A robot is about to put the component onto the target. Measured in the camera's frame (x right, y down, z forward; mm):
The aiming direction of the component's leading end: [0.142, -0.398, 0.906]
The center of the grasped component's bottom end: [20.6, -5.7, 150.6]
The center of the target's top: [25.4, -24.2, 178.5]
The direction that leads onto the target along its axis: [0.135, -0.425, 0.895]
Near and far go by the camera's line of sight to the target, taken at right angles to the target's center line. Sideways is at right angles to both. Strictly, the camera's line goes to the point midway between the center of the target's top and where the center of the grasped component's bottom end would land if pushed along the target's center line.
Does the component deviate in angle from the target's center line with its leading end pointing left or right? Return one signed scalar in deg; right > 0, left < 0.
0
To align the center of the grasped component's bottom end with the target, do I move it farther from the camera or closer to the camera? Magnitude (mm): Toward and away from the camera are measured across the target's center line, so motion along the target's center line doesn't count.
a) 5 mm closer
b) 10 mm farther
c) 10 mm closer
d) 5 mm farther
a
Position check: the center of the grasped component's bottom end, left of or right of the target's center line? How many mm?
0 mm
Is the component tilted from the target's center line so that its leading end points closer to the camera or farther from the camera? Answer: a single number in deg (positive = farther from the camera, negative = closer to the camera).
+2
